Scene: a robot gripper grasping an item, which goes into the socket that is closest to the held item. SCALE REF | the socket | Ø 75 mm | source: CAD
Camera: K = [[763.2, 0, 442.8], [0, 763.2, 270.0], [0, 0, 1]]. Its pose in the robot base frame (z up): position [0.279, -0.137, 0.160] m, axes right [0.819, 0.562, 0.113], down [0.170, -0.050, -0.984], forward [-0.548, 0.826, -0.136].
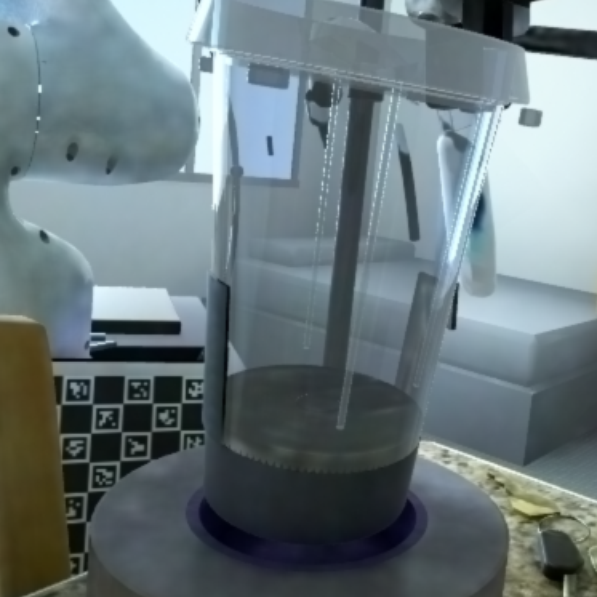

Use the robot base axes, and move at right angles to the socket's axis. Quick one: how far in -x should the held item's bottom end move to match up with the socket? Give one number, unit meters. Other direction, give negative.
-0.0030
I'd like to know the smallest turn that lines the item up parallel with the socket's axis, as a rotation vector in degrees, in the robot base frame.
[-2, -5, 0]
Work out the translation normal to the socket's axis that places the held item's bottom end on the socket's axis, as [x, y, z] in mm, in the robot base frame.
[3.0, -0.5, 0.0]
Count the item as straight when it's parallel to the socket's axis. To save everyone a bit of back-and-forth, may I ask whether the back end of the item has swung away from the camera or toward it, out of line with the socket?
Toward
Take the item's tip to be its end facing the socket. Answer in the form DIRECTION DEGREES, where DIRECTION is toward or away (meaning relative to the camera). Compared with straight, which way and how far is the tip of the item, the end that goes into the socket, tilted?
away 5
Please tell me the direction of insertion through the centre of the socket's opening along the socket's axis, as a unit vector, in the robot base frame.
[0.00, 0.00, -1.00]
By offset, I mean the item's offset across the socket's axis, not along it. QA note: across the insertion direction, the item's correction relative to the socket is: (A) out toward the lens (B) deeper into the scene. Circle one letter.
A
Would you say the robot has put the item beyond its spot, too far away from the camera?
Yes
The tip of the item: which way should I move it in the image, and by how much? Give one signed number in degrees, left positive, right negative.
-2°
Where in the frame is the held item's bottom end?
(306, 488)
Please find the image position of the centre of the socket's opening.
(310, 508)
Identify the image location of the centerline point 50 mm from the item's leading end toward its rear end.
(325, 355)
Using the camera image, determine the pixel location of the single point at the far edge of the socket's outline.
(314, 465)
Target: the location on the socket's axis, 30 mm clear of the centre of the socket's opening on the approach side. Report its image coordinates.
(318, 426)
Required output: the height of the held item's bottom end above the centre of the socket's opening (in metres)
0.0062 m
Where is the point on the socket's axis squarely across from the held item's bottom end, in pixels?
(312, 491)
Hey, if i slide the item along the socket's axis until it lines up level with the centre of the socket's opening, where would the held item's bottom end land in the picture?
(305, 504)
